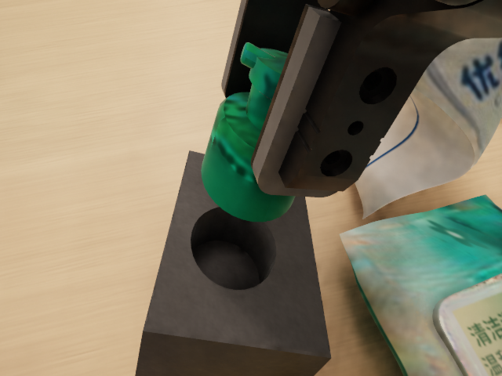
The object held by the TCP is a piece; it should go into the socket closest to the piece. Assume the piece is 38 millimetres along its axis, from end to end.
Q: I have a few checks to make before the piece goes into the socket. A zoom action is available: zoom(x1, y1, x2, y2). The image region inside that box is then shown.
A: zoom(60, 70, 350, 360)
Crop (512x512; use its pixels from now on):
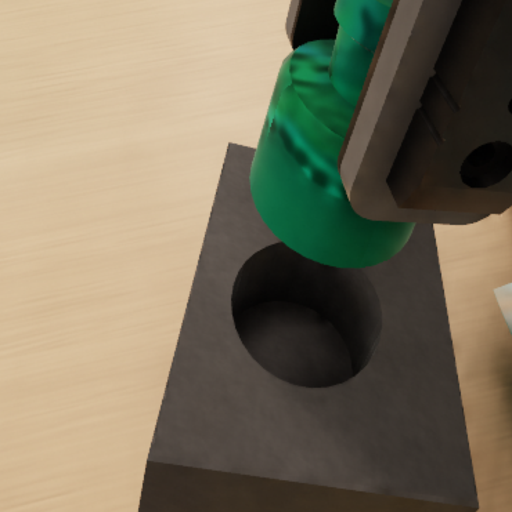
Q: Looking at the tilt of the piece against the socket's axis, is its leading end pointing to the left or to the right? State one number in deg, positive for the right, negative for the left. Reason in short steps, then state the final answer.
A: Leading end at (334, 192)
10 mm back along its center line: (351, 146)
If it were straight, that would be at (351, 146)
The difference has a component of 0.5 px to the left
At about 6.25 px/mm, that's 0.5 / 6.25 = 0.1 mm
Its tail end leans asin(0.1 / 10) = 1° that way, so its leading end points to the right
Answer: 1
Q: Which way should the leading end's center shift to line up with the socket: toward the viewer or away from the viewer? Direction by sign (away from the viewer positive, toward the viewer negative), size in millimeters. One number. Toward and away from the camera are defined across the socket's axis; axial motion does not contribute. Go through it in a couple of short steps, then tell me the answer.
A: Leading end at (334, 192), socket at (309, 306)
Gap along the axis ≈ 32.1 mm
Pushed straight in, it lands at (291, 310)
Its miss has a component of 10.4 px toward the viewer
Scale that way ≈ 3.71 px/mm
Offset = 10.4 / 3.71 = 2.8 mm
Answer: 2.8
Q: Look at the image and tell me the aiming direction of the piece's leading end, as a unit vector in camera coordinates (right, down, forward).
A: [-0.27, 0.73, 0.62]
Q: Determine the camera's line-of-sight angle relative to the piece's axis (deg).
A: 53
